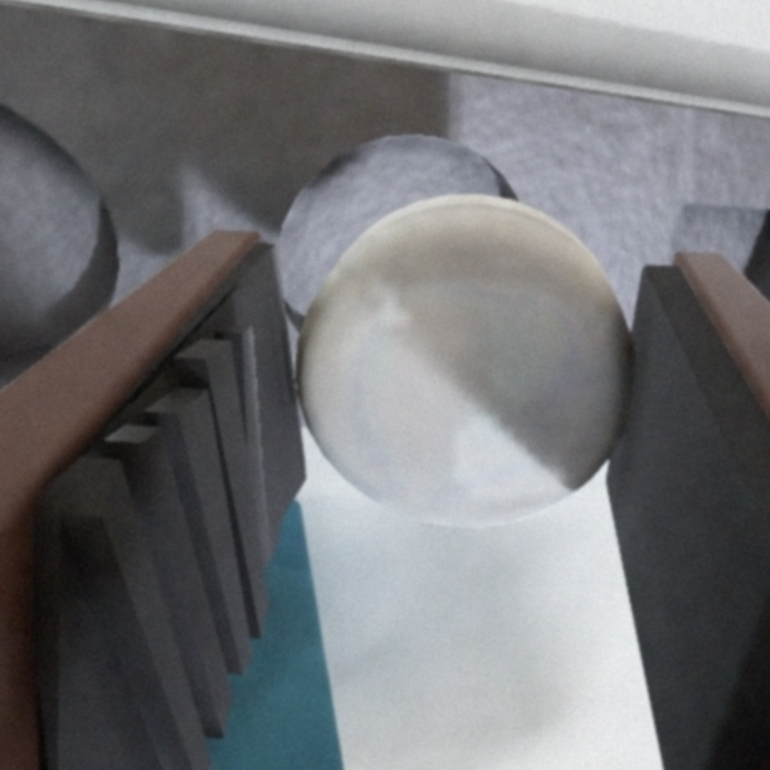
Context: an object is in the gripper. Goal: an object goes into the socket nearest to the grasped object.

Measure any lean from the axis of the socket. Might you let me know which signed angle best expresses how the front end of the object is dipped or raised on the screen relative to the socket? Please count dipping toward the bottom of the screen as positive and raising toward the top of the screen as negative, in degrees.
+7.7°

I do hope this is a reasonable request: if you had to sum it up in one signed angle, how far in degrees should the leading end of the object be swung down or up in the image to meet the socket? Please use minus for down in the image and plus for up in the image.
+7.7°

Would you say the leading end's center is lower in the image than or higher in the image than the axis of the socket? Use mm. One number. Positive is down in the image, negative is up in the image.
-3.1

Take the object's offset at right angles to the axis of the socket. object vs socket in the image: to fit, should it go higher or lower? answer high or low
low

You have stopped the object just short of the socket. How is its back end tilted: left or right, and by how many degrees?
Left, 19.6°

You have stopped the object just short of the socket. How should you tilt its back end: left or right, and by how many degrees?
Right, 19.6°
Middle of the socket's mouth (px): [408, 267]
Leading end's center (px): [468, 344]
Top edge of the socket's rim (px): [402, 134]
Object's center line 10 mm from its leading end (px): [464, 384]
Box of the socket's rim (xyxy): [275, 134, 527, 377]
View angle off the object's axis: 22.0 deg
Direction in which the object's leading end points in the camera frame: [0.03, -0.40, 0.91]
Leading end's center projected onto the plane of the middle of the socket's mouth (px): [405, 247]
